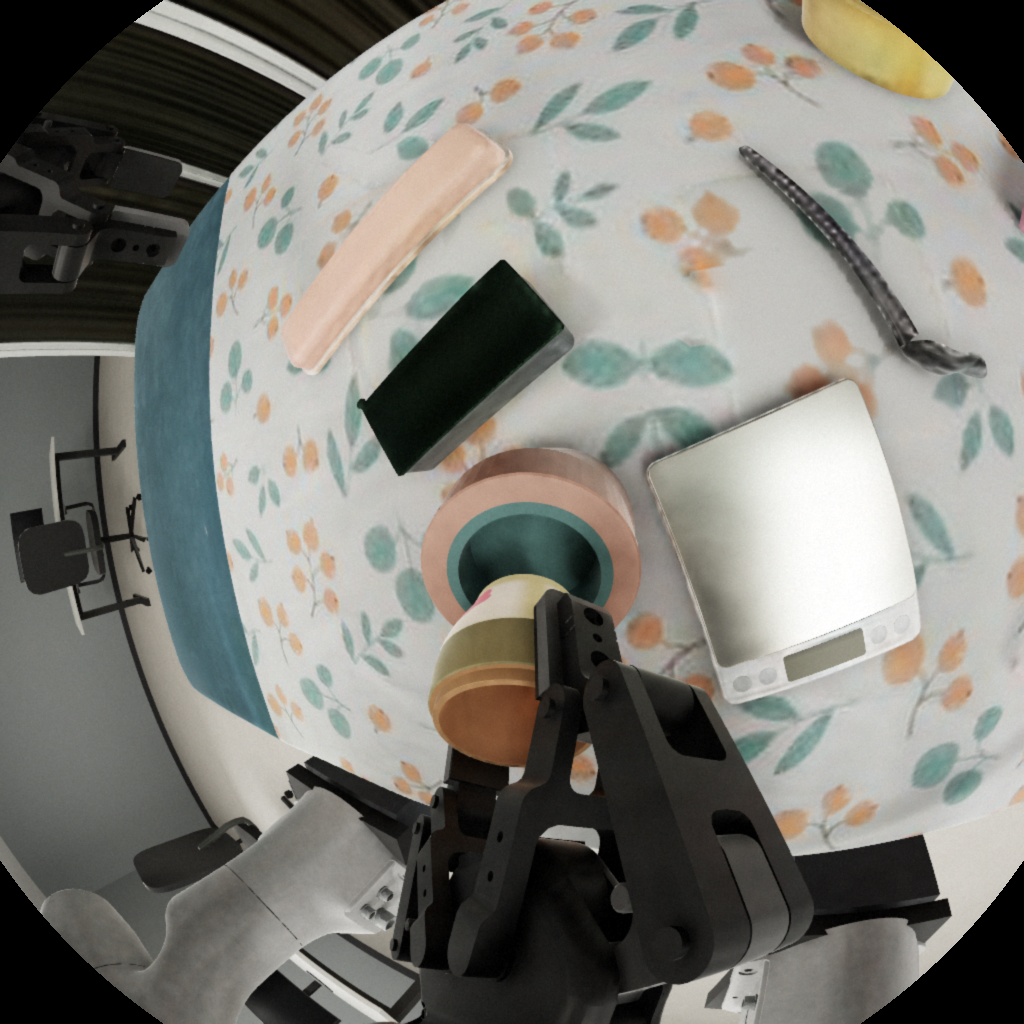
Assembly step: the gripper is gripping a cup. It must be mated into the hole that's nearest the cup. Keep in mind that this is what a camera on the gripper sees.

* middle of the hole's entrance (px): (528, 578)

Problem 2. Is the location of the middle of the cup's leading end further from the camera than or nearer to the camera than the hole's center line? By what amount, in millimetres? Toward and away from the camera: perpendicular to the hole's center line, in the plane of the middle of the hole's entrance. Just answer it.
10.5 mm further

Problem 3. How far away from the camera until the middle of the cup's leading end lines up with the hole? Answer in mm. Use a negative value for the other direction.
-10.5

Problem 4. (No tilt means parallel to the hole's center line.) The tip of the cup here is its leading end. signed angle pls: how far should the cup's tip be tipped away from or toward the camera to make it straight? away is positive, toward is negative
+2°

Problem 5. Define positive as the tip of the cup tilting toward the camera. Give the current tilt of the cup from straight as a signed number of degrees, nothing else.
2
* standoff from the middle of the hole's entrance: 8.9 mm
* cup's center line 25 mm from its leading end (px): (521, 658)
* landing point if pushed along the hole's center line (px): (528, 599)
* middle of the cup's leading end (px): (526, 612)
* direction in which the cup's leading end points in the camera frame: [0.09, -0.48, 0.88]
